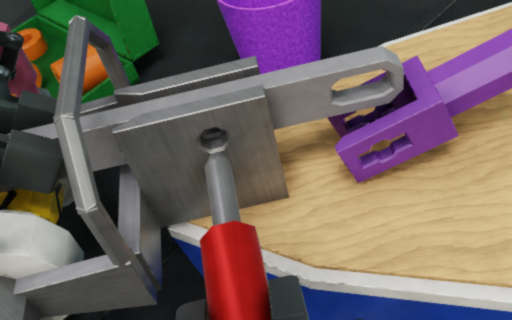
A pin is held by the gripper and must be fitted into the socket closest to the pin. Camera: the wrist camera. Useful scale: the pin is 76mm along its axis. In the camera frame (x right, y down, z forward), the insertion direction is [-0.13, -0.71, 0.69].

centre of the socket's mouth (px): (213,140)
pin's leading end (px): (216,156)
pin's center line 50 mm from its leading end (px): (237,289)
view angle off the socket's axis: 43.5°
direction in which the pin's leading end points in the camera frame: [-0.16, -0.71, 0.68]
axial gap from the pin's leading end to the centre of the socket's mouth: 5.9 mm
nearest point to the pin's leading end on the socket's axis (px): (215,152)
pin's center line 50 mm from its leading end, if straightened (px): (232,289)
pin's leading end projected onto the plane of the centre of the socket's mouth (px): (214,143)

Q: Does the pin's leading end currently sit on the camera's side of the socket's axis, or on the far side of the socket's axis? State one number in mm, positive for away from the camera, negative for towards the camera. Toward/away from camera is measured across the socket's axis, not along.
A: 1.7

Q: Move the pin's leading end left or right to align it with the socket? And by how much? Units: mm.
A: left, 0.1 mm

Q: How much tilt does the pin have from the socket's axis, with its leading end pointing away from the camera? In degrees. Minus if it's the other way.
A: -0.6

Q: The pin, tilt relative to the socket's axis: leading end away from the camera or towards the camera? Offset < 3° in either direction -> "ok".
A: ok

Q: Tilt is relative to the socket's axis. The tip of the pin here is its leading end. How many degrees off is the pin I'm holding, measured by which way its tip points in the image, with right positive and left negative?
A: -1.7°
